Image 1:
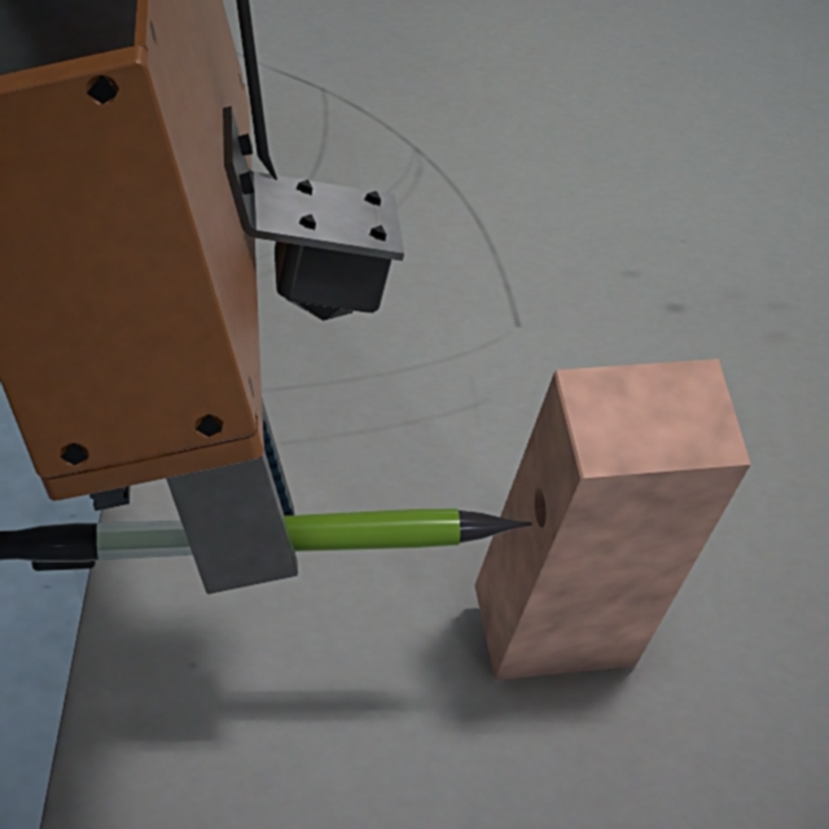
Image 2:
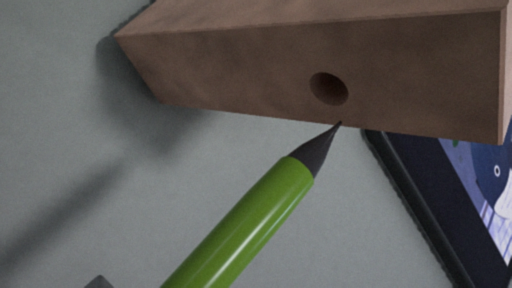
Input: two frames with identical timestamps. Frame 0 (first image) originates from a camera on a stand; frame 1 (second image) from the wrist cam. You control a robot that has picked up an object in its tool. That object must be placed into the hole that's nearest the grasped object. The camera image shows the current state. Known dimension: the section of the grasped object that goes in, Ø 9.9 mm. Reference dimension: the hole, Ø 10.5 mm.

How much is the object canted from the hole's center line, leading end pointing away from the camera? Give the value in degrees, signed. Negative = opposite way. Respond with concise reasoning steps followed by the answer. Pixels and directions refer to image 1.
If it were straight, the object would be seen about 74° from end-on
It's seen about 82° from end-on
Its rear end leans 82 - 74 = 8° away from the camera, so its leading end points toward the camera
So: -8

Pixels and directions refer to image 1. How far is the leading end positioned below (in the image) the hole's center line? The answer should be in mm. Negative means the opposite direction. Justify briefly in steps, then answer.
Leading end at (531, 523), hole at (540, 507)
Gap along the axis ≈ 4.4 mm
Pushed straight in, it lands at (548, 522)
Its miss has a component of 15.2 px down in the image
Scale that way ≈ 3.88 px/mm
Offset = 15.2 / 3.88 = 3.9 mm
So: 3.9

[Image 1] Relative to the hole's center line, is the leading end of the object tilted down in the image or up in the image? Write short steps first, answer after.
Leading end at (531, 523)
50 mm back along its center line: (336, 531)
If it were straight, that would be at (339, 540)
The difference has a component of 8.9 px up in the image
At about 3.97 px/mm, that's 8.9 / 3.97 = 2.2 mm
Its rear end leans asin(2.2 / 50) = 3° that way, so its leading end points down in the image
So: down

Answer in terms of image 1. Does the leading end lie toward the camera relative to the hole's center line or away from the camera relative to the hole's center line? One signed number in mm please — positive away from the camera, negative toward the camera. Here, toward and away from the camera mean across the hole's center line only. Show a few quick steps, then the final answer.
Image 1: leading end at (531, 523), hole at (540, 507)
Image 2: leading end at (340, 122), hole at (328, 89)
Let g be the gap along the axis, d the offset away from image 1's camera, and s the offset downward in image 1
s ≈ 3.9 mm
In image 1 it looks 2.5 mm out along the axis: 0.96 g + 0.27 d = 2.5
In image 2 it looks 7.0 mm across the axis (right is positive): -0.98 d + 0.22 s = 7.0
Solving: g = 4.4 mm, d = -6.3 mm
So: -6.3
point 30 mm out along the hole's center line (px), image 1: (427, 517)
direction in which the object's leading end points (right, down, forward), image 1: [1.00, -0.04, 0.09]
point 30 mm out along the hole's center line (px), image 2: (266, 180)
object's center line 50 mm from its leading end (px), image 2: (198, 282)
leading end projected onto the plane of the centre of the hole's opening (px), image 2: (347, 110)
